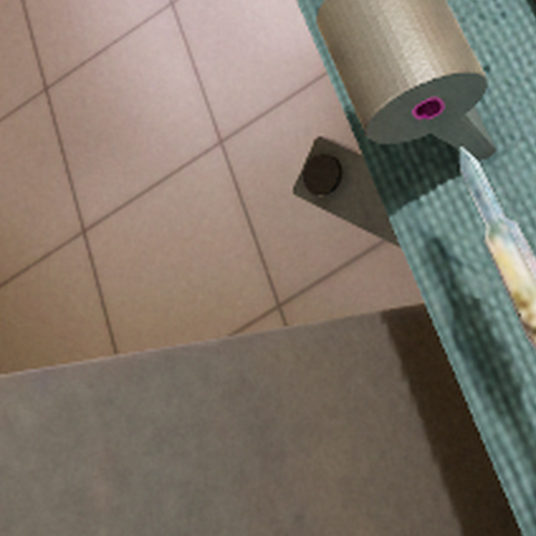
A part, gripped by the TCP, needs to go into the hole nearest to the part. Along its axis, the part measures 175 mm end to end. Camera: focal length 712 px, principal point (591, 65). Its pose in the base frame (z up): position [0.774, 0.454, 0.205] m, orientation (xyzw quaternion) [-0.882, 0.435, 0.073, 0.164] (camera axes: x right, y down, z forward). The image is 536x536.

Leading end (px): (459, 148)
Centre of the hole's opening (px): (429, 109)
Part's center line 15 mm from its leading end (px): (491, 202)
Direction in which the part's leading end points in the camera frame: [-0.53, -0.82, 0.22]
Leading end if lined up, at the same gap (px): (448, 147)
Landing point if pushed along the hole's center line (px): (441, 110)
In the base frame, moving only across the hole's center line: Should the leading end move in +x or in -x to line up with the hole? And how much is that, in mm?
1 mm -x
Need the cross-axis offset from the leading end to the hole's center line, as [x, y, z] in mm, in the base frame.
[-0.9, 0.3, 4.3]
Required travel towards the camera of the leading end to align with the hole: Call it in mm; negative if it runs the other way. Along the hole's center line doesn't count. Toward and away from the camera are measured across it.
4
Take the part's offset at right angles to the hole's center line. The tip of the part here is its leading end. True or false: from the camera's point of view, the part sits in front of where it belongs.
False
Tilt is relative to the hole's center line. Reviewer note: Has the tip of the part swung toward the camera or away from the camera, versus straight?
The tip has swung 6° toward the camera.
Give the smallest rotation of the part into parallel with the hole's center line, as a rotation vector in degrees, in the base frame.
[-7, 3, -1]
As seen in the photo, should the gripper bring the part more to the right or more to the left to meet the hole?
It should bring it more to the left.
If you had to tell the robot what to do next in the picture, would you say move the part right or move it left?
I'd say move it left.
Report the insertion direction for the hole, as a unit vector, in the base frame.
[0.35, 0.94, 0.00]
